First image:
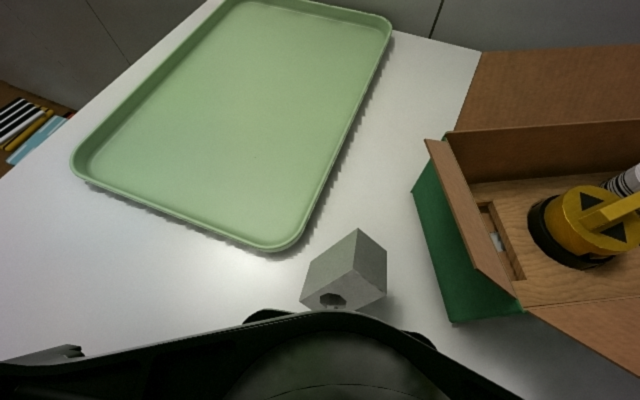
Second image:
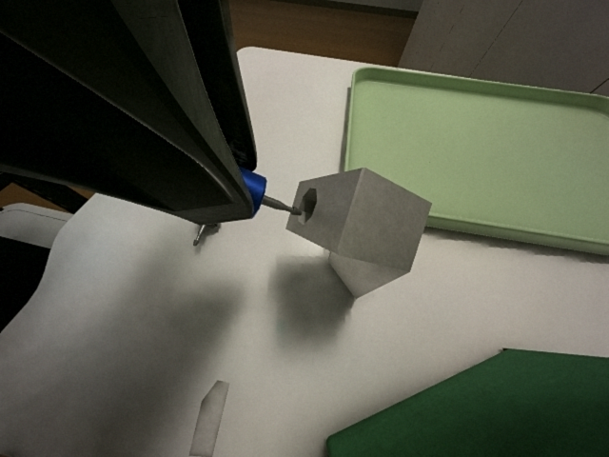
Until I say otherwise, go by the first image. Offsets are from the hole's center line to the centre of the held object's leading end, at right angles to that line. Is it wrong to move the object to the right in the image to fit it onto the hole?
Yes
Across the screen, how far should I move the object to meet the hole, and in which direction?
2.5 mm to the left
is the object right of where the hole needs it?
yes
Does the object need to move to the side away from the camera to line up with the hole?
No
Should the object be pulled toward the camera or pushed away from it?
pulled
